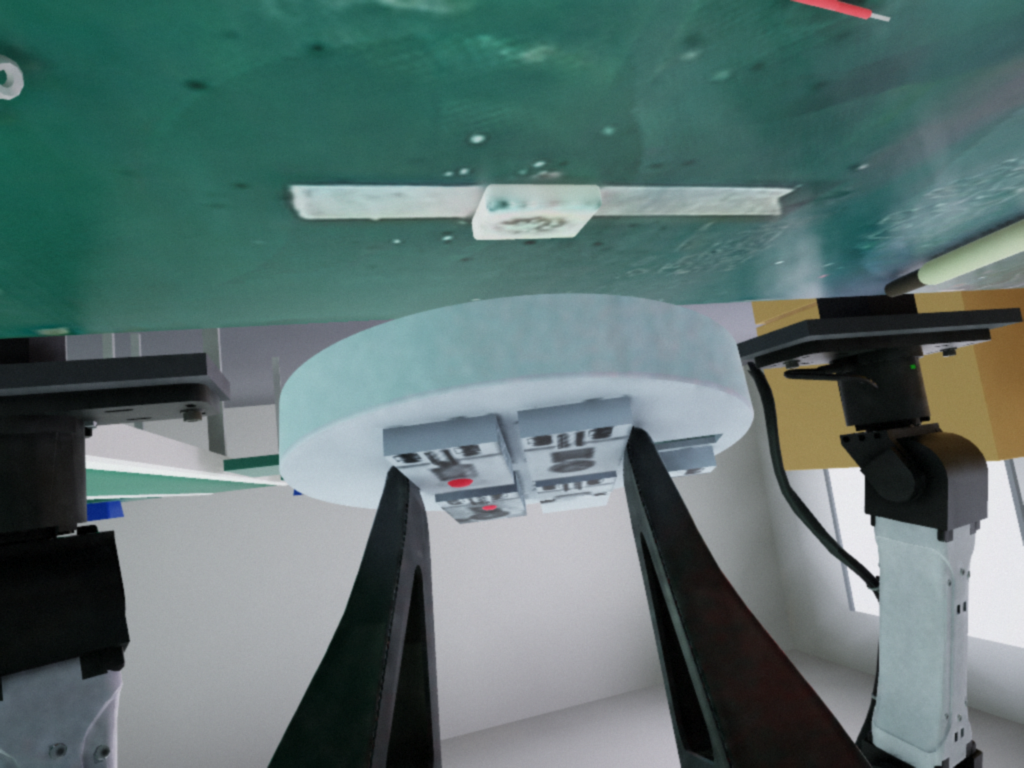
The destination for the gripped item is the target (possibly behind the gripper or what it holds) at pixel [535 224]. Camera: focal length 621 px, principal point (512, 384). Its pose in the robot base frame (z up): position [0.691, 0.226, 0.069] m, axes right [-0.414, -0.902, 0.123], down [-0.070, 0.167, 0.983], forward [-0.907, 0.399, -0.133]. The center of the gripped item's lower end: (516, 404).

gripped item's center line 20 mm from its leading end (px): (526, 485)
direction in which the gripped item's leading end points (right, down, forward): [-0.11, -0.93, 0.36]
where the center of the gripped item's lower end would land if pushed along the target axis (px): (493, 219)
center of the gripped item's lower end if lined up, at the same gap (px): (560, 402)
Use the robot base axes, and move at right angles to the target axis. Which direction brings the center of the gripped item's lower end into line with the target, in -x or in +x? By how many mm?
-x, 10.7 mm
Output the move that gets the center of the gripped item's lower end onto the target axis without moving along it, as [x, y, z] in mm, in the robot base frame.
[-10.7, -7.3, 0.0]
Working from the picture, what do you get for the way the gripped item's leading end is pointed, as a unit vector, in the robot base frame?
[-0.22, 0.09, -0.97]
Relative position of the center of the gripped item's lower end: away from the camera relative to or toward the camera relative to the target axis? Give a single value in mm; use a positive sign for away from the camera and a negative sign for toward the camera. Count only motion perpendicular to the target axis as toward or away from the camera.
-7.3
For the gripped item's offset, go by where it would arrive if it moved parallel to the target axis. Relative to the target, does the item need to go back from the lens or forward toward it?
Back from the lens, 7.3 mm.
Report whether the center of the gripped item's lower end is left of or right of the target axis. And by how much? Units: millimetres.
left, 10.7 mm
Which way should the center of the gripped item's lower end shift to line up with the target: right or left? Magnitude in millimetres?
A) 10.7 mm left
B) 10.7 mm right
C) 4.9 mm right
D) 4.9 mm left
B
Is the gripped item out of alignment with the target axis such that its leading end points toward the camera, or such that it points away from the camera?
away
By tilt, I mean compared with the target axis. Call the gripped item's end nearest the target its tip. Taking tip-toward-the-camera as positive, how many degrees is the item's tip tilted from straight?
-14 degrees
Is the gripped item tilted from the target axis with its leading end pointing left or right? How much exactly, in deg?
0 deg
